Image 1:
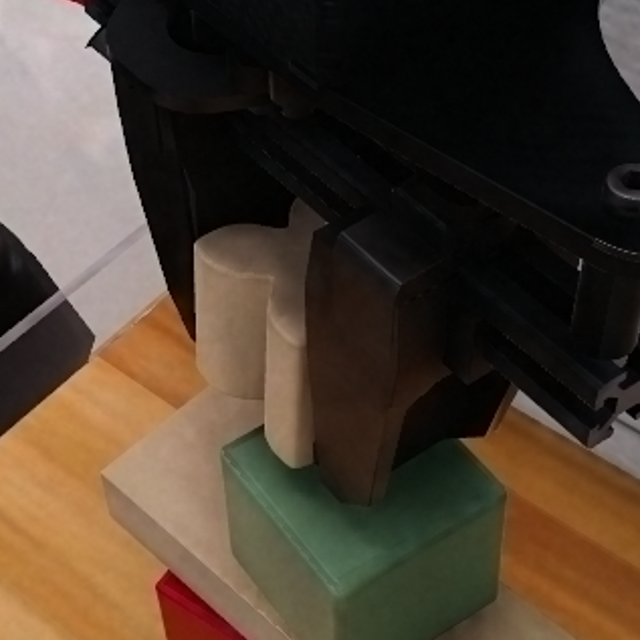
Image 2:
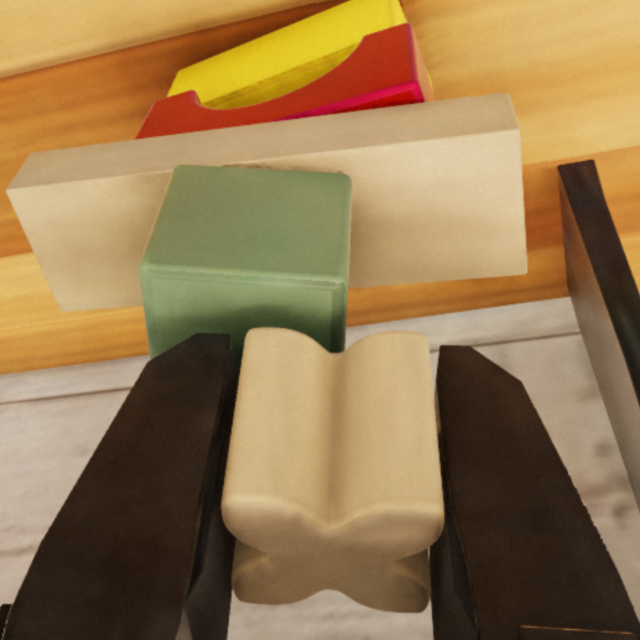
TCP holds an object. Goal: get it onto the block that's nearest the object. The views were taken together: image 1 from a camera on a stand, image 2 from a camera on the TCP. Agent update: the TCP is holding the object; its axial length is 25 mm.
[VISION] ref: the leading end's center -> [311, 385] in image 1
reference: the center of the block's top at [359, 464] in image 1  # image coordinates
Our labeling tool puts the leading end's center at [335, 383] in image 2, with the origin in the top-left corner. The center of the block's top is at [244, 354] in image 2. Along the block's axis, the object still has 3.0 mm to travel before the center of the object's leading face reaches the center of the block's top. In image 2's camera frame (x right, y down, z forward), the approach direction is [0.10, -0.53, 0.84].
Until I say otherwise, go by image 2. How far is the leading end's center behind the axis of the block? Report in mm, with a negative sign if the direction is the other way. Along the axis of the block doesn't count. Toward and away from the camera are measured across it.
+0.3

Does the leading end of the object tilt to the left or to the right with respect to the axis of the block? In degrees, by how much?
1 deg left

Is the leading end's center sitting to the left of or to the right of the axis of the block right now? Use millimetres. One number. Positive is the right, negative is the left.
+13.4

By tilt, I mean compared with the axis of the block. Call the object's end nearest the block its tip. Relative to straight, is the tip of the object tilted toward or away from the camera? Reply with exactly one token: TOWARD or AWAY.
TOWARD

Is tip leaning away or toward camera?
toward
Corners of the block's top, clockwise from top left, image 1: [215, 444], [381, 353], [511, 485], [334, 591]
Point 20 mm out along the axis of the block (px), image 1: [359, 372]
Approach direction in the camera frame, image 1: [0.11, 0.67, 0.74]
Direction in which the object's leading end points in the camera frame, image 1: [0.05, 0.71, 0.70]
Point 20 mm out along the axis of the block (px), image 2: [221, 473]
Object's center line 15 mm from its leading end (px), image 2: [332, 482]
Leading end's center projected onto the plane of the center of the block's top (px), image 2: [335, 367]
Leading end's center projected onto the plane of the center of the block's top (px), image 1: [311, 398]
